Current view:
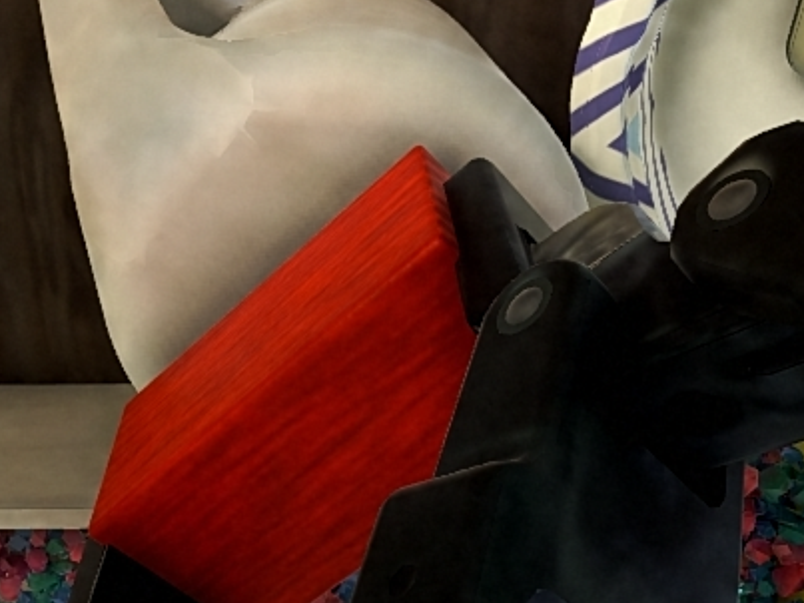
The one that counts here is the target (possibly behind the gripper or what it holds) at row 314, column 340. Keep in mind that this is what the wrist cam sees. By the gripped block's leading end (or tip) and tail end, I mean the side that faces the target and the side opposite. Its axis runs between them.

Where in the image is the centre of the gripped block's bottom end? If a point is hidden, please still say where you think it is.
(332, 345)
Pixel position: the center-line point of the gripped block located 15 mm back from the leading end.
(333, 403)
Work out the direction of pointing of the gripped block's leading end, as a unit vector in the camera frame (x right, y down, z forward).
[-0.03, -0.53, 0.84]
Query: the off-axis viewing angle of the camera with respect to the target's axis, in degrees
23
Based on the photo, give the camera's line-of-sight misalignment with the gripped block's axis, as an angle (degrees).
31
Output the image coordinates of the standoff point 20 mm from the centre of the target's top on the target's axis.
(340, 373)
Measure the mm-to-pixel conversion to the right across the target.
6.6
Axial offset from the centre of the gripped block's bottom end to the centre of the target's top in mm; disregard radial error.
5 mm
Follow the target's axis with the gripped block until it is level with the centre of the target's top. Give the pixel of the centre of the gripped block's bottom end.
(333, 332)
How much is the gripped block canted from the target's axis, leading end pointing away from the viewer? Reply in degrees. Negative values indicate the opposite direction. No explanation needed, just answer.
-7
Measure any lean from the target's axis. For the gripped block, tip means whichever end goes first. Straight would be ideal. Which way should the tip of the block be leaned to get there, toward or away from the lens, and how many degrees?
Away from the lens, 7°
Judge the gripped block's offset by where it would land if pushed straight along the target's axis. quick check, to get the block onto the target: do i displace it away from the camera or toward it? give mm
toward the camera, 3 mm
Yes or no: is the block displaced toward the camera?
No
